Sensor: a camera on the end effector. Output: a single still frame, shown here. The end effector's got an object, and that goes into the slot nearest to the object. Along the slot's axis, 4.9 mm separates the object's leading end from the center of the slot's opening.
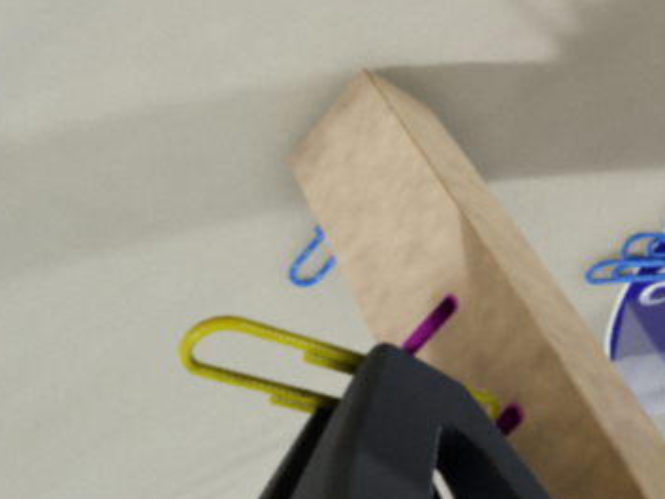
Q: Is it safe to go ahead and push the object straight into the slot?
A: Not yet. Twist the object 3.9° anticlockwise, as seen from its rear end. Shift the object 1.9 mm toward the bottom of the picture and 3.4 mm away from the viewer. Then guide it straight in.

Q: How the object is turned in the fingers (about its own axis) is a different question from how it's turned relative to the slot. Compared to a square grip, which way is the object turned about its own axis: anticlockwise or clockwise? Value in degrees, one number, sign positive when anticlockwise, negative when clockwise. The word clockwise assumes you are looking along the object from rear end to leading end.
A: -1.0
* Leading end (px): x=488, y=424
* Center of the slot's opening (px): x=489, y=438
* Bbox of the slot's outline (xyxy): [459, 406, 520, 470]
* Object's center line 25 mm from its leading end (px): x=358, y=390
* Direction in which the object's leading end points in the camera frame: [0.67, 0.18, 0.72]
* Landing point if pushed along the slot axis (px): x=509, y=431
